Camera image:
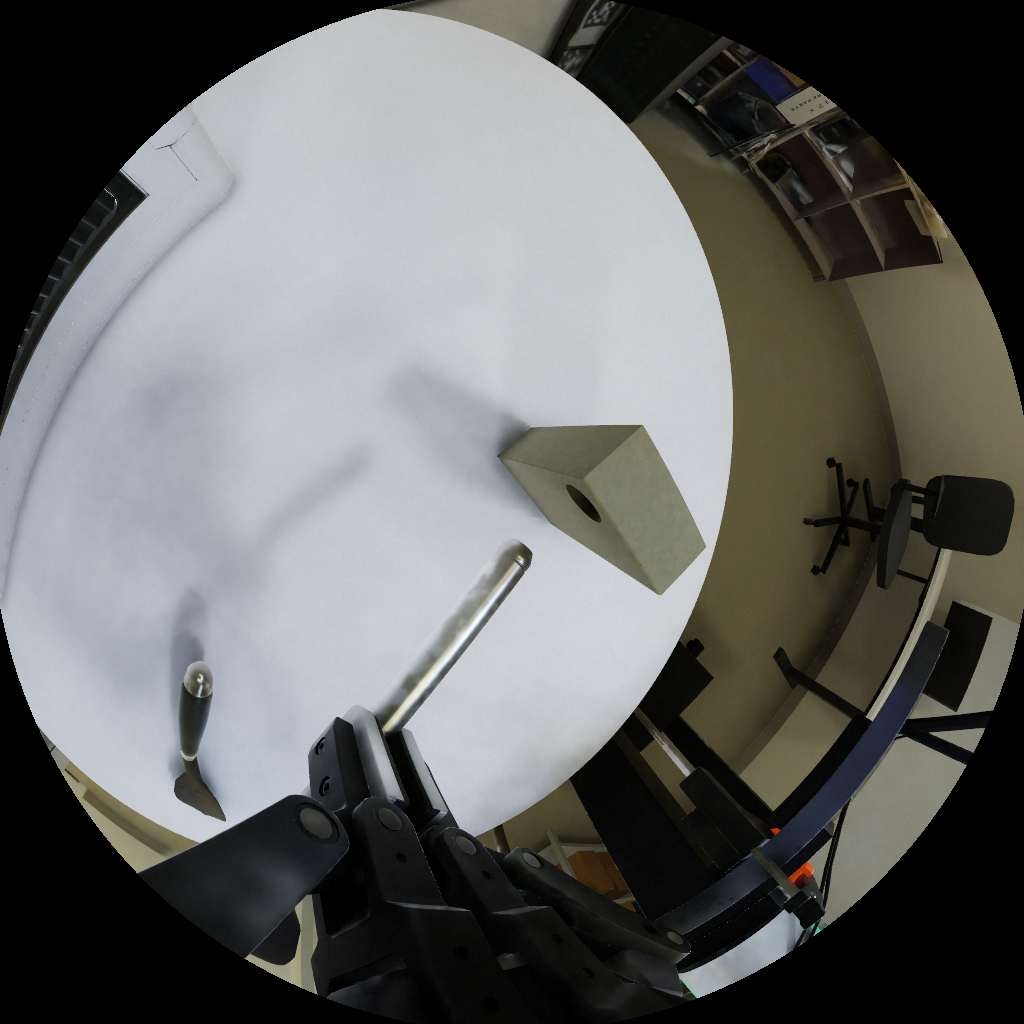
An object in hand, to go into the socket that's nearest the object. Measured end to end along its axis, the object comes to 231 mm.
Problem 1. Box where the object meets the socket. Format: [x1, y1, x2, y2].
[410, 420, 640, 650]
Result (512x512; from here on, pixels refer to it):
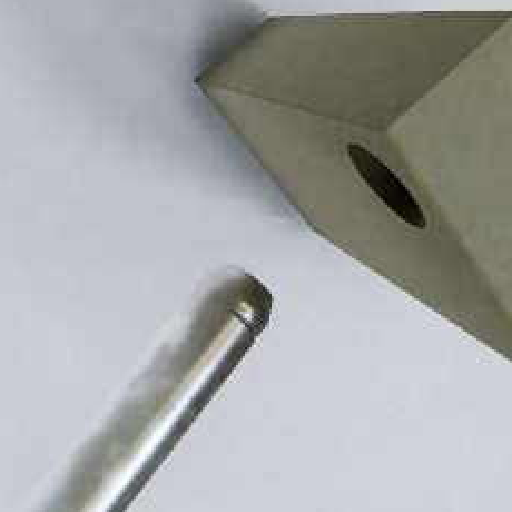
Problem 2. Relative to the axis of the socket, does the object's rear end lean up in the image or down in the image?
Down
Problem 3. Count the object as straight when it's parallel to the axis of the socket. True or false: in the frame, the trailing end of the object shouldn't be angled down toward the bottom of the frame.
True
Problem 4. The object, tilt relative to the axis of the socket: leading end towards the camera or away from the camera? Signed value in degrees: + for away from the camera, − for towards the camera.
16.3
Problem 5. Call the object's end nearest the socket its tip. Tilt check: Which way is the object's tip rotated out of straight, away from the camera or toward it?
The tip is rotated 16.3° away from the camera.
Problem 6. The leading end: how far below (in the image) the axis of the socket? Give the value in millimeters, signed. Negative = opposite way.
-3
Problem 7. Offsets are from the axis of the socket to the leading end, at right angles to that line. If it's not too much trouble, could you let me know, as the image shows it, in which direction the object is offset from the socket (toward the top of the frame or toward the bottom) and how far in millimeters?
Toward the top of the frame, 3 mm
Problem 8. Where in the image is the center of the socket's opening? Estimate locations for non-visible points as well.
(385, 186)
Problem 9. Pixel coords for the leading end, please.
(252, 276)
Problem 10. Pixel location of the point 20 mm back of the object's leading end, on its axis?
(164, 396)
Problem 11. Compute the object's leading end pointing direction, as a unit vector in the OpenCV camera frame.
[0.57, -0.74, 0.36]
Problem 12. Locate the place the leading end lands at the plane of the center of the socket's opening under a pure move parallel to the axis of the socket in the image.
(371, 171)
